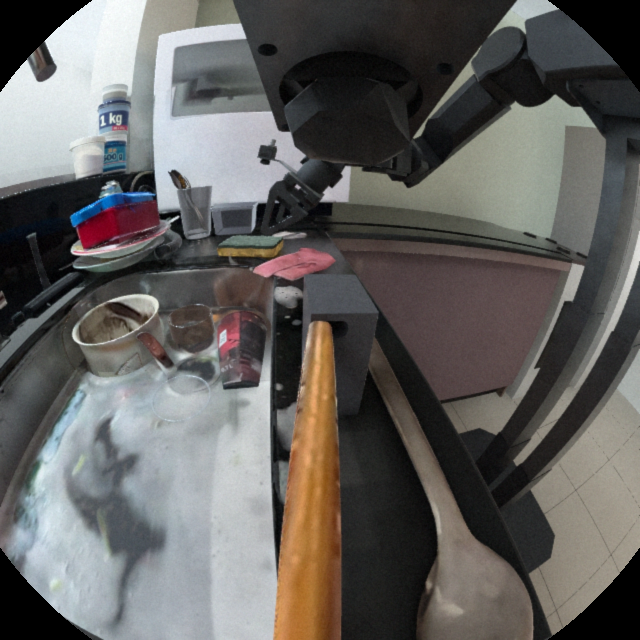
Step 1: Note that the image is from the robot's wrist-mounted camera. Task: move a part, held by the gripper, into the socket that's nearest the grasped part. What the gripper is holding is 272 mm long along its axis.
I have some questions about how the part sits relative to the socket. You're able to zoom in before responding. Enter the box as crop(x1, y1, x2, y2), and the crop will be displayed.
crop(270, 300, 380, 410)
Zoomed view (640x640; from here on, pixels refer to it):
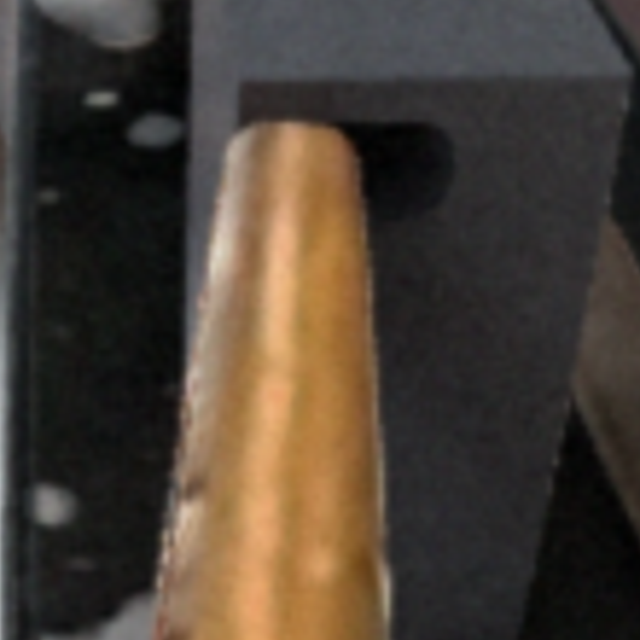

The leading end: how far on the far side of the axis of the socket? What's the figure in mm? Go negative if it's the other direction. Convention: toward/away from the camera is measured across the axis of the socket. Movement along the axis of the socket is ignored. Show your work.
Leading end at (291, 160), socket at (371, 172)
Gap along the axis ≈ 1.2 mm
Pushed straight in, it lands at (289, 152)
Its miss has a component of 39.9 px towards the camera
Scale that way ≈ 9.87 px/mm
Offset = 39.9 / 9.87 = 4.0 mm
=> -4.0

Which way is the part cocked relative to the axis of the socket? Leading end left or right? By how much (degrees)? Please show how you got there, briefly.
Leading end at (291, 160)
30 mm back along its center line: (281, 421)
If it were straight, that would be at (341, 394)
The difference has a component of 65.5 px left
At about 14.63 px/mm, that's 65.5 / 14.63 = 4.5 mm
Its tail end leans asin(4.5 / 30) = 9° that way, so its leading end points right
=> 9 degrees right

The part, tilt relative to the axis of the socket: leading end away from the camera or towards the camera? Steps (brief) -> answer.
Leading end at (291, 160)
30 mm back along its center line: (281, 421)
If it were straight, that would be at (341, 394)
The difference has a component of 16.4 px away from the camera
At about 10.89 px/mm, that's 16.4 / 10.89 = 1.5 mm
Its tail end leans asin(1.5 / 30) = 3° that way, so its leading end points towards the camera
=> towards

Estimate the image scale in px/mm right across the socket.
11.7

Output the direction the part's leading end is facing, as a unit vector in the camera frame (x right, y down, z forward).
[0.02, -0.58, 0.82]

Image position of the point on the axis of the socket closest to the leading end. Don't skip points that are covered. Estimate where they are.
(373, 180)
